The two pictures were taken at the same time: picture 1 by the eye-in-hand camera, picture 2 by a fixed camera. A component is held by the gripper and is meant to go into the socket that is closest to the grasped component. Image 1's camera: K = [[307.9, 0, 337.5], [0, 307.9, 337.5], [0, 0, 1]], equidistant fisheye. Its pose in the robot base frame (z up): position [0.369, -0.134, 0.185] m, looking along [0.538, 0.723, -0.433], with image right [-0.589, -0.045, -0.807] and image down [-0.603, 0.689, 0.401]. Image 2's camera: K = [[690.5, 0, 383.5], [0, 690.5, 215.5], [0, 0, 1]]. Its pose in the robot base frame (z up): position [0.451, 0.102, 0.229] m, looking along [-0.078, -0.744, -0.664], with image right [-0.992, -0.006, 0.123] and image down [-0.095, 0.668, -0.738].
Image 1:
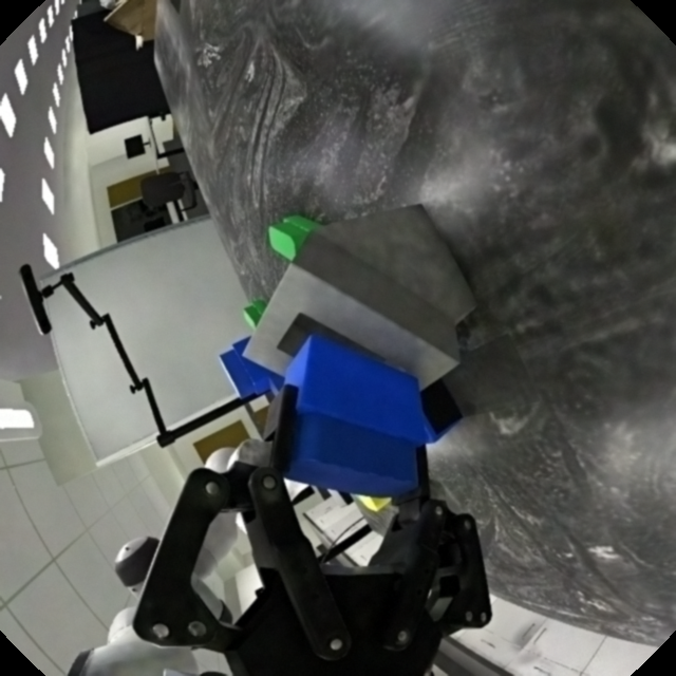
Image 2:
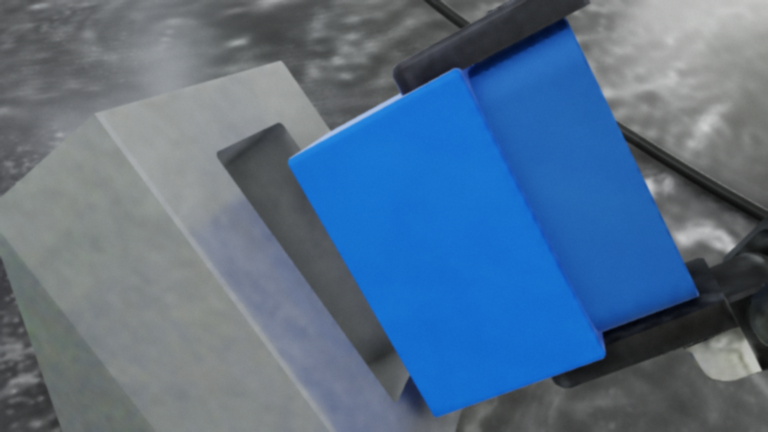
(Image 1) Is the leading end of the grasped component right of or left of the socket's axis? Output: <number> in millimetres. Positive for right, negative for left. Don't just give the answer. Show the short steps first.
Leading end at x=353, y=374, socket at x=340, y=359
Gap along the axis ≈ 6.8 mm
Pushed straight in, it lands at x=355, y=364
Its miss has a component of 15.7 px right
Scale that way ≈ 1.87 px/mm
Offset = 15.7 / 1.87 = 8.4 mm
So: 8.4

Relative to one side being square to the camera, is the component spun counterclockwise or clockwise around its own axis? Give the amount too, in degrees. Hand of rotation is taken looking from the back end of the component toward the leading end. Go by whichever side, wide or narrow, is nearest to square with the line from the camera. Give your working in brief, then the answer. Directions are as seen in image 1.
Across its leading end, its midline runs from x=298, y=352 to x=401, y=393
Square to the camera, that would run from x=293, y=373 to x=413, y=375
So it's rolled about 31° clockwise
So: clockwise, 31°

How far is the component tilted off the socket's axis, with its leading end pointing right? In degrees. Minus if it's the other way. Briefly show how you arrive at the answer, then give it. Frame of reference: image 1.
Leading end at x=353, y=374
50 mm back along its center line: x=351, y=464
If it were straight, that would be at x=336, y=463
The difference has a component of 14.5 px right
At about 2.33 px/mm, that's 14.5 / 2.33 = 6.2 mm
Its back end leans asin(6.2 / 50) = 7° that way, so its leading end points left
So: -7

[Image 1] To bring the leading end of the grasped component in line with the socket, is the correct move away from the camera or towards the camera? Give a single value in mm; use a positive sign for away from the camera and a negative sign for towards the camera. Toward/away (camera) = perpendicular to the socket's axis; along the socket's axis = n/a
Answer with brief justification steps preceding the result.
Image 1: leading end at x=353, y=374, socket at x=340, y=359
Image 2: leading end at x=380, y=267, socket at x=334, y=253
Let g be the gap along the axis, d the offset away from image 1's camera, and s the offset to the right in image 1
s ≈ 8.4 mm
In image 1 it looks 6.2 mm out along the axis: 0.76 g + 0.65 d - 0.02 s = 6.2
In image 2 it looks 7.2 mm out along the axis: 0.87 g - 0.42 d + 0.25 s = 7.2
Solving: g = 6.8 mm, d = 1.9 mm
So: -1.9
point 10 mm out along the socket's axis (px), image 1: x=337, y=373
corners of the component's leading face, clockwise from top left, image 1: x=312, y=332, x=419, y=378, x=384, y=405, x=286, y=369
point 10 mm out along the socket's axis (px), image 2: x=368, y=232
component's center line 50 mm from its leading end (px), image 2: x=590, y=171
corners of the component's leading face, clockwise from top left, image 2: x=285, y=161, x=331, y=130, x=454, y=349, x=435, y=420
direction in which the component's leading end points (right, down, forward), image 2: [-0.85, 0.41, 0.34]
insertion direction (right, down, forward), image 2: [-0.78, 0.48, 0.41]
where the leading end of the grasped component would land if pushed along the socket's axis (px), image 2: x=357, y=280

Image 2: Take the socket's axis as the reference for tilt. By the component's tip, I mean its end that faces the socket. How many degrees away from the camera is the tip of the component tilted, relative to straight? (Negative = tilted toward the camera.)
-5°

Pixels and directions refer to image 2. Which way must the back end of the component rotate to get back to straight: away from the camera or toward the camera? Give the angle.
Toward the camera, 5°
